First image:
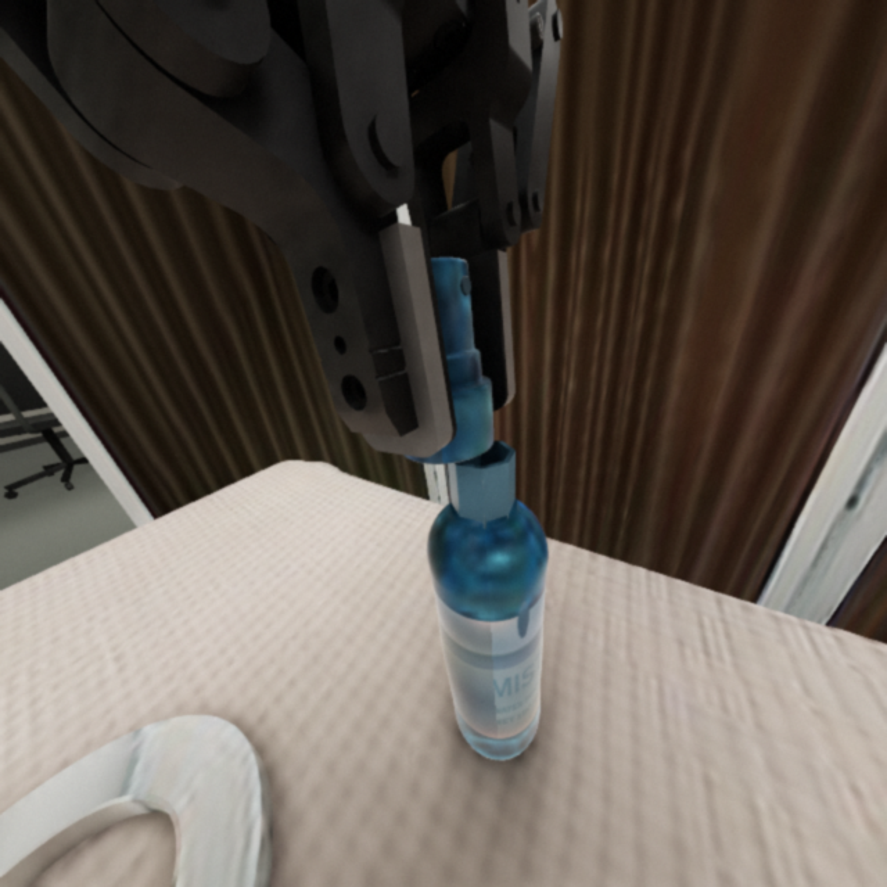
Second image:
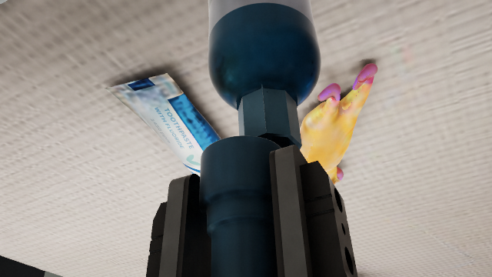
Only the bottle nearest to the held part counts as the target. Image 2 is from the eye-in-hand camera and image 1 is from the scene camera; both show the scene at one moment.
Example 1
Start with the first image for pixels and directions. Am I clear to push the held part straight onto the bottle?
No. Shift the held part 9 mm to the right and 2 mm further from the camera. Then slide it straight on.
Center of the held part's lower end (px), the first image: (447, 444)
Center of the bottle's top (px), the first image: (480, 451)
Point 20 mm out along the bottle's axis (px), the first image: (476, 380)
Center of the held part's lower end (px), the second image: (242, 156)
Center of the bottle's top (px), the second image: (270, 150)
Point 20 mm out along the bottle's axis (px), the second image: (275, 210)
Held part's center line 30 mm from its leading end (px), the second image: (249, 255)
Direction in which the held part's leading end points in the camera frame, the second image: [-0.06, -0.83, 0.56]
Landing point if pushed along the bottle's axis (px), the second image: (242, 145)
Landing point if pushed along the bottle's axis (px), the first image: (448, 457)
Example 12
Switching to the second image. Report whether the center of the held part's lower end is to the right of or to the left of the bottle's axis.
Left
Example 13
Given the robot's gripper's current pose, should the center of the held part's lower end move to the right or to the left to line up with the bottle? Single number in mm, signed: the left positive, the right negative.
-8
